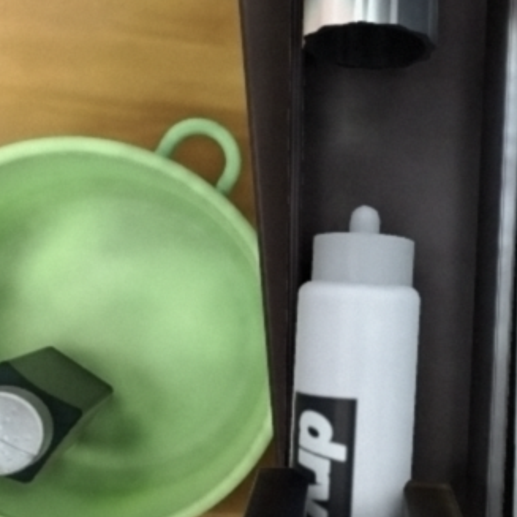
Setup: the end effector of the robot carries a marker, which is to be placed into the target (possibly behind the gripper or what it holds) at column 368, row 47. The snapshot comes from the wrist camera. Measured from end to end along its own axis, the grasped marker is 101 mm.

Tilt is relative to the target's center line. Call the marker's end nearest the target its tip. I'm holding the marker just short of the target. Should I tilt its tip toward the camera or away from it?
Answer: Toward the camera.
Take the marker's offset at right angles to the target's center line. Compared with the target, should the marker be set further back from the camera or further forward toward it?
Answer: Further forward
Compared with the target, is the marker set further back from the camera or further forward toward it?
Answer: Further back
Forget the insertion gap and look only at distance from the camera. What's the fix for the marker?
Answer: Move it toward the camera.
